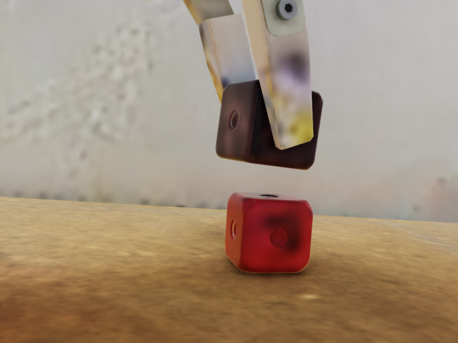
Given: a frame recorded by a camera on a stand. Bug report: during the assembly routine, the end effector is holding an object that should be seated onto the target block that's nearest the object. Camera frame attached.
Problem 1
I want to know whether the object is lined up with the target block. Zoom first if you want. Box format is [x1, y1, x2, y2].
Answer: [180, 80, 360, 260]
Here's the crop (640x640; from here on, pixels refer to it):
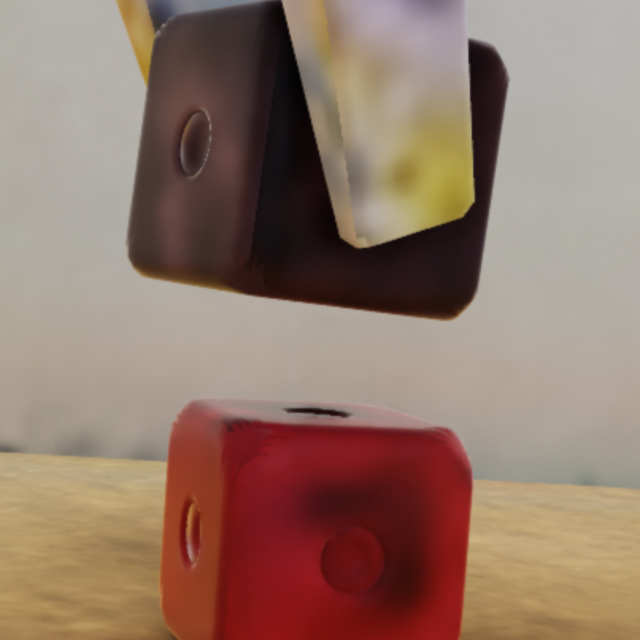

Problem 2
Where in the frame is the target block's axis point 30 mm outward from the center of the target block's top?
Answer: [334, 187]

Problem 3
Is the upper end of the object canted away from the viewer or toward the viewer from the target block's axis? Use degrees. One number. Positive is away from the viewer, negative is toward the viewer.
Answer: +1.0

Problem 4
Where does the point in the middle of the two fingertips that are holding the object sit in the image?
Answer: [325, 224]

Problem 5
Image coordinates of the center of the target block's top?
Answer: [317, 412]

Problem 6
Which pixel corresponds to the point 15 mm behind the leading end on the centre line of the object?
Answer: [307, 185]

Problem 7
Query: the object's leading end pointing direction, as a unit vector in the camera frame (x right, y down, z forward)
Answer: [-0.14, 0.99, 0.04]

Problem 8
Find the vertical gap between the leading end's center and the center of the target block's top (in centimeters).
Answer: 1.50 cm

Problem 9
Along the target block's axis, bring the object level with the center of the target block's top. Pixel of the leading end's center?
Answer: [283, 412]

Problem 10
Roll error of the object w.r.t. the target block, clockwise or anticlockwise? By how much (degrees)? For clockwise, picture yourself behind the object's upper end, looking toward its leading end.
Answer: anticlockwise, 12.4°

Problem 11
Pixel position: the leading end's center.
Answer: [291, 298]

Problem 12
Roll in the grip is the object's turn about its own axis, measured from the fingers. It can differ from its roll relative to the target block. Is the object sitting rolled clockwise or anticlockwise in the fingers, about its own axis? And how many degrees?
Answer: anticlockwise, 2.8°

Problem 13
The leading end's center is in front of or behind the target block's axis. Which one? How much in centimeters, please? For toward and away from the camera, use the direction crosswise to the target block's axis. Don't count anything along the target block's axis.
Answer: in front, 0.28 cm
